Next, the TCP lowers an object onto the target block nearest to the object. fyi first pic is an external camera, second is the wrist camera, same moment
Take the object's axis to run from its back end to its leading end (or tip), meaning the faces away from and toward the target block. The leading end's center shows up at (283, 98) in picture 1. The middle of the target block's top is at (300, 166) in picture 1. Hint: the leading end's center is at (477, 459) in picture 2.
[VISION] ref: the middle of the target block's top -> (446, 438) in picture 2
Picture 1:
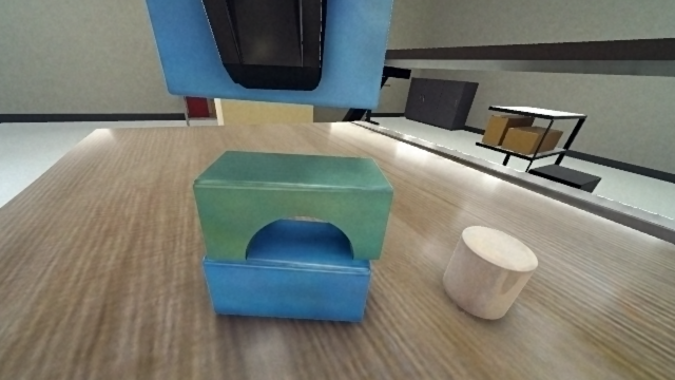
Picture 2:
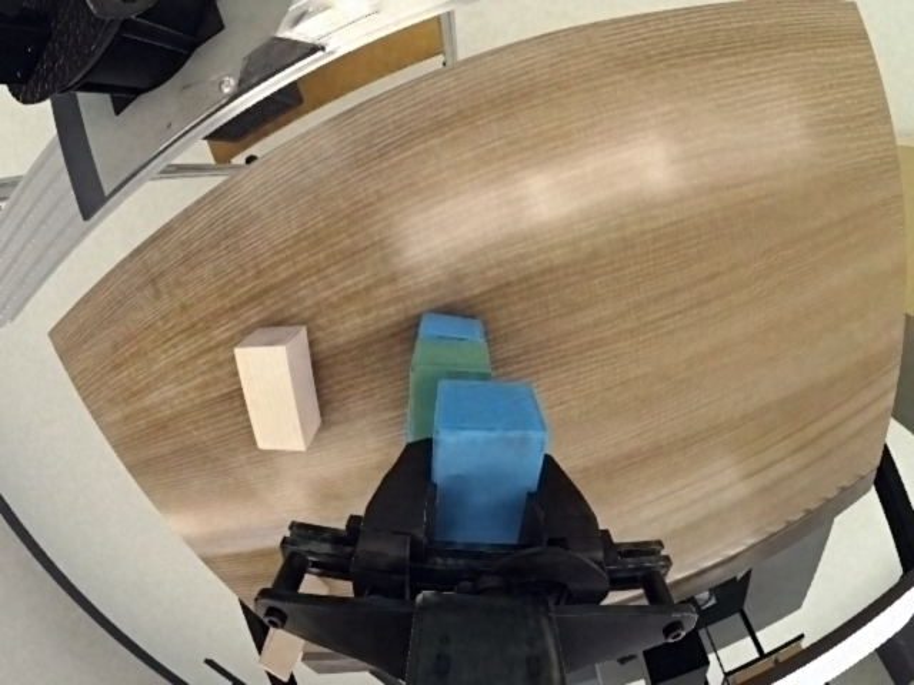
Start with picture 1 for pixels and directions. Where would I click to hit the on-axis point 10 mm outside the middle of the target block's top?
(300, 139)
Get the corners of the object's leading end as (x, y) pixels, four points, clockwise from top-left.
(165, 95), (209, 88), (360, 100), (377, 110)
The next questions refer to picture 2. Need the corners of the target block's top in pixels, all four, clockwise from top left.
(410, 365), (492, 371), (476, 497), (407, 492)
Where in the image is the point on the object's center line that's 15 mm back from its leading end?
(477, 487)
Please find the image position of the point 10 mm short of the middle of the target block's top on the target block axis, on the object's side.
(445, 453)
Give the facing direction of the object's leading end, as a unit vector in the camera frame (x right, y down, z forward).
[0.03, -0.36, 0.93]
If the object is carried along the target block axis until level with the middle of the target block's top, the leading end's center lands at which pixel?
(476, 425)
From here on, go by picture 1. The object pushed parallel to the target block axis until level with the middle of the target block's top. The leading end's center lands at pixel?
(284, 155)
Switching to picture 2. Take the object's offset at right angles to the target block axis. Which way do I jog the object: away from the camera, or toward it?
away
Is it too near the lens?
Yes
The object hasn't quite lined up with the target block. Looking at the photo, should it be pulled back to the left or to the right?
It should be pulled back to the left.
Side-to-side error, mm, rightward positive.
12 mm
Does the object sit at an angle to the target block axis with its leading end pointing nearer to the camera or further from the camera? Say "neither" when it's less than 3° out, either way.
neither
